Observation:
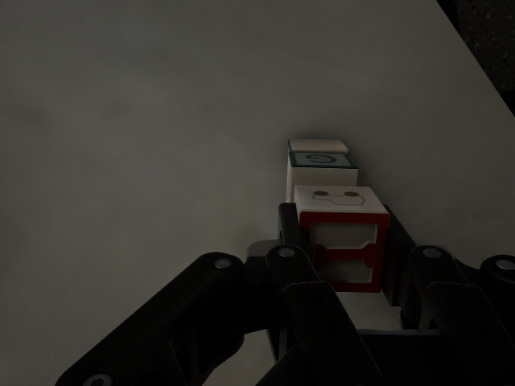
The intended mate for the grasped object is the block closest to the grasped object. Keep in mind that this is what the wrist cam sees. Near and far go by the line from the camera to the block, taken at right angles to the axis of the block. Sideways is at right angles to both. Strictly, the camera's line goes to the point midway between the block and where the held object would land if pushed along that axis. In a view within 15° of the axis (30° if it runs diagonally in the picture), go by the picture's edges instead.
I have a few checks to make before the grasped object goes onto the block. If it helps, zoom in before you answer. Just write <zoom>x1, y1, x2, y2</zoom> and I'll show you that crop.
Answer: <zoom>240, 120, 410, 290</zoom>
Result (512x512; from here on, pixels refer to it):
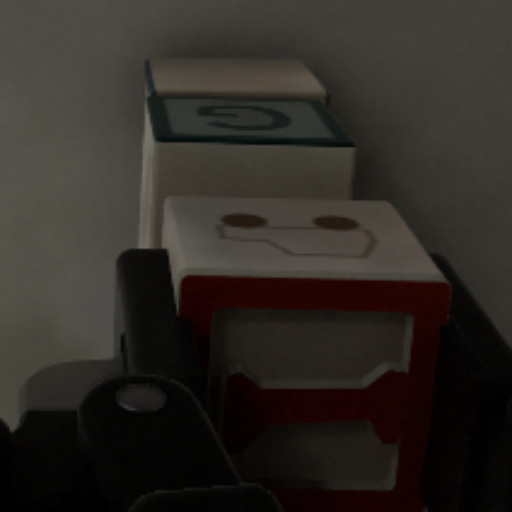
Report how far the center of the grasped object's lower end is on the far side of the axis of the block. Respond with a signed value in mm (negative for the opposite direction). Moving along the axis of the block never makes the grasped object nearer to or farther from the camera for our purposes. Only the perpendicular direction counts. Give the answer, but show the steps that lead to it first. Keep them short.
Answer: Leading end at (269, 302), block at (249, 237)
Gap along the axis ≈ 22.1 mm
Pushed straight on, it lands at (250, 248)
Its miss has a component of 10.8 px further from the camera
Scale that way ≈ 6.26 px/mm
Offset = 10.8 / 6.26 = 1.7 mm
Answer: +1.7
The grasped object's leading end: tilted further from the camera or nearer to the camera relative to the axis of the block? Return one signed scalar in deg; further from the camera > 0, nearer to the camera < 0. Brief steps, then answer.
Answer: Leading end at (269, 302)
20 mm back along its center line: (292, 364)
If it were straight, that would be at (291, 363)
The difference has a component of 1.7 px further from the camera
At about 7.59 px/mm, that's 1.7 / 7.59 = 0.2 mm
Its tail end leans asin(0.2 / 20) = 1° that way, so its leading end points nearer to the camera
Answer: -1
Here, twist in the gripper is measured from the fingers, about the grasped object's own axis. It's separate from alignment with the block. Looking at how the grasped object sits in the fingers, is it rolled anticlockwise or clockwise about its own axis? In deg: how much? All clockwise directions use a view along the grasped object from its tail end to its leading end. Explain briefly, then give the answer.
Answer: Across its leading end, its midline runs from (158, 299) to (381, 305)
Square in the fingers, that would run from (158, 299) to (381, 305)
So it's rolled about 0°
Answer: 0°
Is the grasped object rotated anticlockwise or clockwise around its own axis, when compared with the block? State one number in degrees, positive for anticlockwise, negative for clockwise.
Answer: 0
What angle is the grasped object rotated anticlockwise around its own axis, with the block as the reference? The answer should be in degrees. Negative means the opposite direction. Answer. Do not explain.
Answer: 0
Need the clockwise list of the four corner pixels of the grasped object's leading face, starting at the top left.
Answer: (163, 193), (392, 199), (370, 405), (153, 400)
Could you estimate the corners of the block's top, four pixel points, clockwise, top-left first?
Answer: (153, 137), (359, 143), (340, 334), (144, 327)
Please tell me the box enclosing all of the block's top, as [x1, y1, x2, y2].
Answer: [144, 137, 359, 334]
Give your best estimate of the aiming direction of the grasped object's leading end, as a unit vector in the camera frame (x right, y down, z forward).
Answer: [0.02, -0.32, 0.95]
